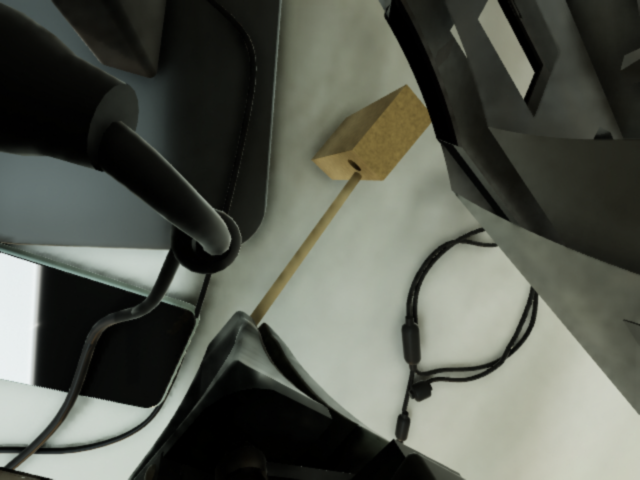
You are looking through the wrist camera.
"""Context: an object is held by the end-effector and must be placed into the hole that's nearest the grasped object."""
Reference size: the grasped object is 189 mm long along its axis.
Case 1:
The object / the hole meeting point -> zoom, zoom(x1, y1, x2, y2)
zoom(320, 140, 420, 240)
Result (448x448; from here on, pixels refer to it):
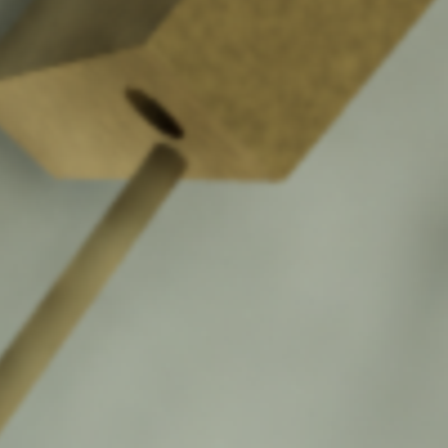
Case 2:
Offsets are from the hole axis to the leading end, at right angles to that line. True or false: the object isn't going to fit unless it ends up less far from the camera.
False
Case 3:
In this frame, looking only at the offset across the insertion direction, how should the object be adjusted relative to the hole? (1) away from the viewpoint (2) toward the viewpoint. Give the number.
1
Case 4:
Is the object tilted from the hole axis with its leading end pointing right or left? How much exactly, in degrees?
3° left
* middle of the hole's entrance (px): (153, 113)
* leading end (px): (170, 157)
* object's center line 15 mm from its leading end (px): (90, 268)
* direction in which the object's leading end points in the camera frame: [0.57, -0.80, 0.19]
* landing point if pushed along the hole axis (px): (189, 134)
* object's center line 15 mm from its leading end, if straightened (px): (79, 267)
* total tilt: 11°
